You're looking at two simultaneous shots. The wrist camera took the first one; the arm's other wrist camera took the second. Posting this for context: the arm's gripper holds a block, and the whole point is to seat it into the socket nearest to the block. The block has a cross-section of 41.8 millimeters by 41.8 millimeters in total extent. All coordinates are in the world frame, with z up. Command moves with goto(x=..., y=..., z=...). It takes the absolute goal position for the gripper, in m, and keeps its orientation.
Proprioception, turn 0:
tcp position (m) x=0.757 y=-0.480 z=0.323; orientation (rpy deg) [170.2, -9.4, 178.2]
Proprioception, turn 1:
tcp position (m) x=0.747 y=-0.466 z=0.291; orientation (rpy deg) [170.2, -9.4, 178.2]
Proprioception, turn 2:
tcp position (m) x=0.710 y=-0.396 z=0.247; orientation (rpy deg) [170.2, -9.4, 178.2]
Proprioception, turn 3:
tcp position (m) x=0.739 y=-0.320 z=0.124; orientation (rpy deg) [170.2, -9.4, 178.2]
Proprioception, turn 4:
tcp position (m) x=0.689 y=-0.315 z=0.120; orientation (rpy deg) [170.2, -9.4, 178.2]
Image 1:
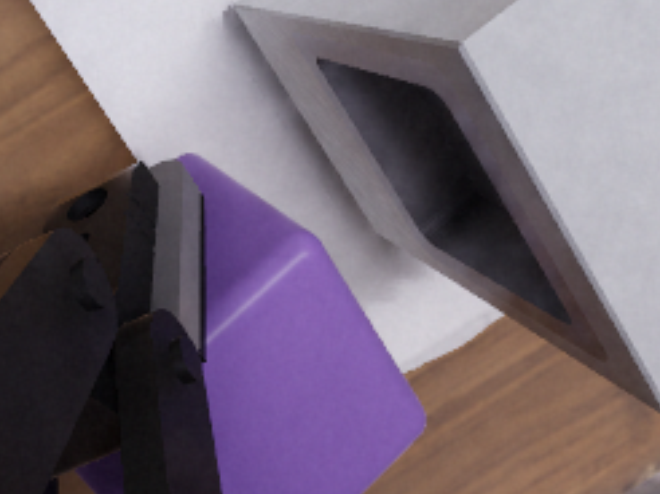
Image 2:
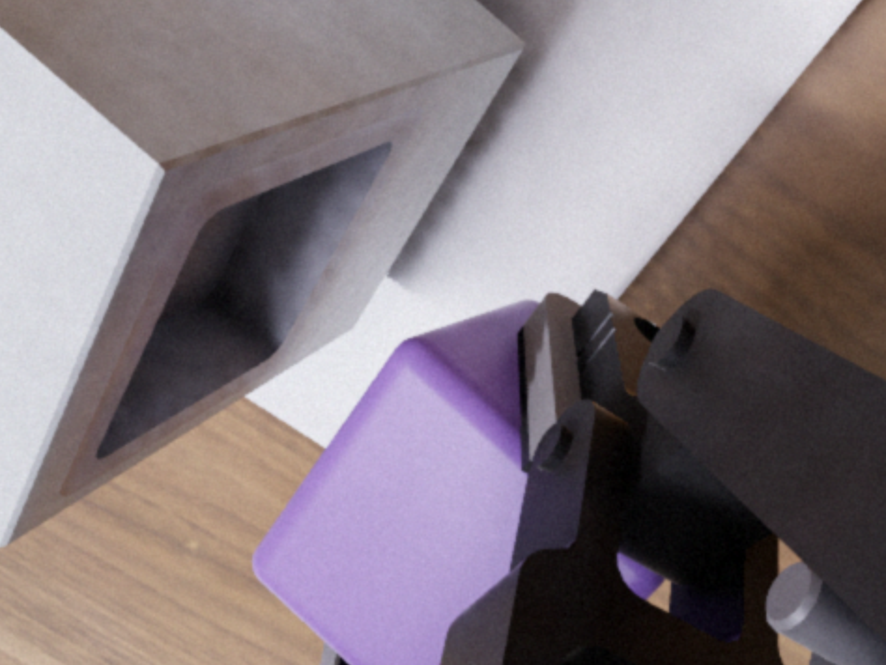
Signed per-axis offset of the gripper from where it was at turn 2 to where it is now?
x=-0.021 y=0.081 z=-0.127
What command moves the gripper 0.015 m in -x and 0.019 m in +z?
goto(x=0.674, y=-0.315, z=0.139)
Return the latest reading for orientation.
[170.2, -9.4, 178.2]
